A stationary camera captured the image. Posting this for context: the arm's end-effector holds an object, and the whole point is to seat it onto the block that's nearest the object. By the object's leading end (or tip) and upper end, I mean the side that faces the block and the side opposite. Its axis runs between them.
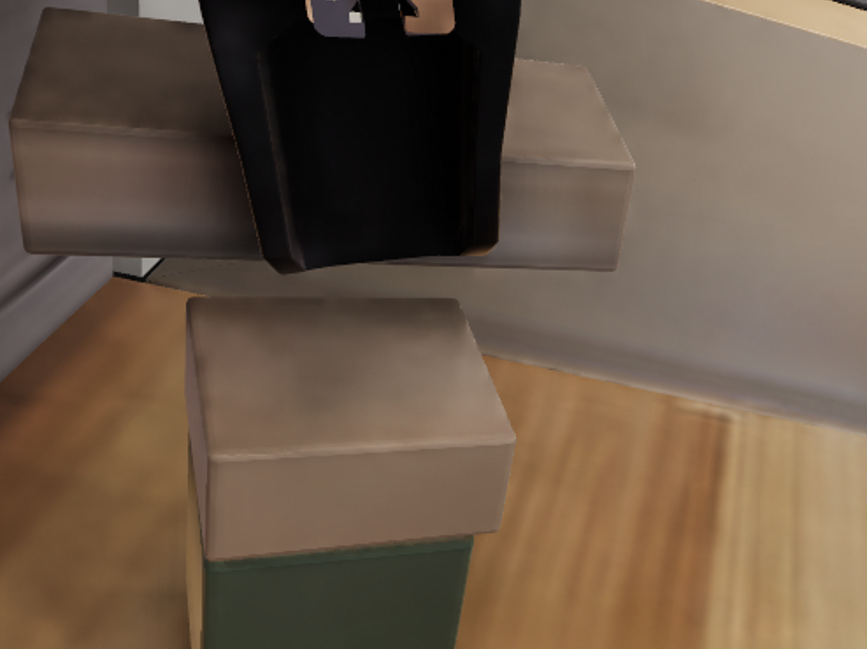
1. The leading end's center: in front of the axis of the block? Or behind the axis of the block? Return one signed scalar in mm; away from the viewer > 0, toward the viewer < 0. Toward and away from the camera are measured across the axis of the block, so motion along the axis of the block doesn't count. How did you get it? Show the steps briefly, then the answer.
Leading end at (344, 203), block at (350, 365)
Gap along the axis ≈ 9.1 mm
Pushed straight on, it lands at (338, 269)
Its miss has a component of 94.0 px away from the viewer
Scale that way ≈ 4.61 px/mm
Offset = 94.0 / 4.61 = 20.4 mm
So: 20.4
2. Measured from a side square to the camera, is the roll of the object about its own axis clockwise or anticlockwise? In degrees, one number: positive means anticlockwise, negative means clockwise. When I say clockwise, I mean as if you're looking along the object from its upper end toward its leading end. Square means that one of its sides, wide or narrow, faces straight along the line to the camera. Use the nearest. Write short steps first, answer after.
Across its leading end, its midline runs from (39, 187) to (594, 216)
Square to the camera, that would run from (43, 178) to (596, 224)
So it's rolled about 4° anticlockwise
So: 4
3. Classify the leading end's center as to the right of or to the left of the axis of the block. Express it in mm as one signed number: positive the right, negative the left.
-2.1
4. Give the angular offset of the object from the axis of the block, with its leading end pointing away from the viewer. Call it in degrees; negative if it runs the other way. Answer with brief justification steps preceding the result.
Leading end at (344, 203)
10 mm back along its center line: (347, 126)
If it were straight, that would be at (350, 126)
The difference has a component of 0.7 px toward the viewer
At about 3.64 px/mm, that's 0.7 / 3.64 = 0.2 mm
Its upper end leans asin(0.2 / 10) = 1° that way, so its leading end points away from the viewer
So: 1
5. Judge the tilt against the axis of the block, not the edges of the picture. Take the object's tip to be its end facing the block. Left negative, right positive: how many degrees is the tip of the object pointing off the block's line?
2°
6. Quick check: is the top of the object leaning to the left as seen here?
Yes.
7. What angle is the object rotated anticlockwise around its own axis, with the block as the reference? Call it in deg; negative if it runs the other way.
-5
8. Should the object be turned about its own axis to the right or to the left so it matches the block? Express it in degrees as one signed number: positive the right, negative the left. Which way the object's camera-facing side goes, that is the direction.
5
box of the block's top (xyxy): [183, 292, 521, 458]
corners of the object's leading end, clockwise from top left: (54, 128), (572, 165), (618, 274), (22, 257)
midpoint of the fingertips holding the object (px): (376, 170)
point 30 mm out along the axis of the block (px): (374, 114)
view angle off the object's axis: 61 deg
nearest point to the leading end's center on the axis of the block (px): (357, 295)
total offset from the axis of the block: 20.5 mm
